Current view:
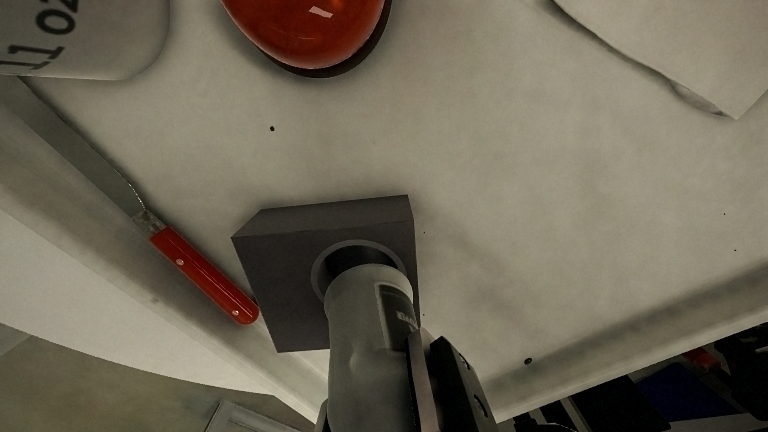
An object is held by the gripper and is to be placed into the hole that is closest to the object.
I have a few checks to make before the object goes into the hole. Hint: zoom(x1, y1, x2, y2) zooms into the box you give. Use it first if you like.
zoom(240, 132, 540, 432)
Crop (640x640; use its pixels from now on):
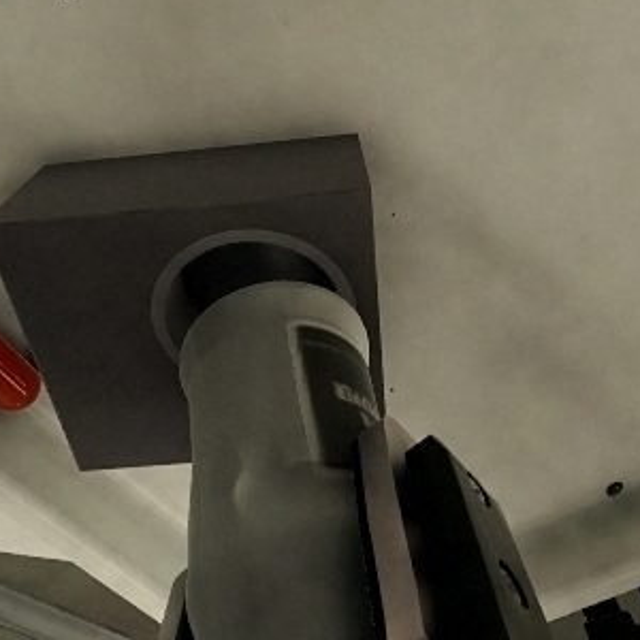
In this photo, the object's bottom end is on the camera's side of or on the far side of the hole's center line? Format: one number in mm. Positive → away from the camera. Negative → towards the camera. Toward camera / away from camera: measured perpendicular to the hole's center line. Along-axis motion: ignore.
1
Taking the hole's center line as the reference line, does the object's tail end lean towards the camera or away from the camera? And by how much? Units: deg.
0°
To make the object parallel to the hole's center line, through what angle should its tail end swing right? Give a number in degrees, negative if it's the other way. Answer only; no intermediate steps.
-9
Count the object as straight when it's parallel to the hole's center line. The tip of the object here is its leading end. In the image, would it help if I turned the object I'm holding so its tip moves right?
Yes
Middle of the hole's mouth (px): (254, 318)
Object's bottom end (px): (275, 355)
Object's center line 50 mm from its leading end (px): (310, 584)
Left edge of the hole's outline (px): (164, 310)
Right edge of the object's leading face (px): (365, 352)
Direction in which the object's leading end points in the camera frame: [-0.16, -0.43, 0.89]
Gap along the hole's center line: 11 mm
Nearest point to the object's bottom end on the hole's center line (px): (250, 349)
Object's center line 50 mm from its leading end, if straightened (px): (259, 585)
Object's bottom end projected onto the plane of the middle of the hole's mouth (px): (277, 323)
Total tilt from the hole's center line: 9°
